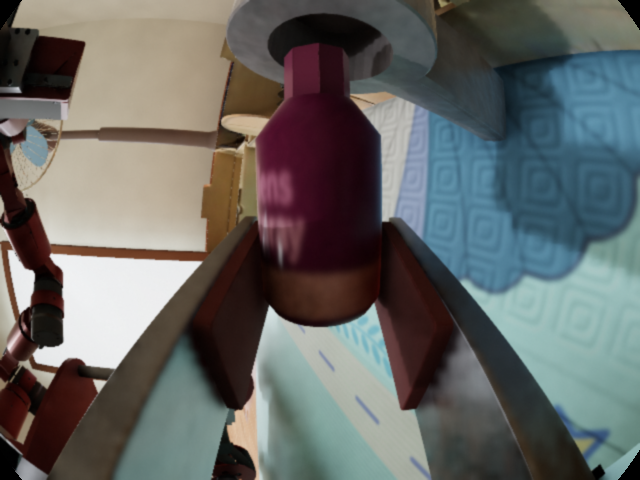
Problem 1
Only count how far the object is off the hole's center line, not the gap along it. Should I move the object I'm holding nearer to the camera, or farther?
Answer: I should move it farther.
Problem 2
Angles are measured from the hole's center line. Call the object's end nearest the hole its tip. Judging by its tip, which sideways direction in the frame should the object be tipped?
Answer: Right
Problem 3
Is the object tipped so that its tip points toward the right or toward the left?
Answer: Its tip points toward the left.
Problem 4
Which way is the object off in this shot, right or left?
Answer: It's off to the left.
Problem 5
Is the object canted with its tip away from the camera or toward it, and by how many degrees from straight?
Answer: Tip toward the camera, 7°
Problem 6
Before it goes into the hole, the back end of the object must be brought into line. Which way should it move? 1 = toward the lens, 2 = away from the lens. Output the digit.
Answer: 1
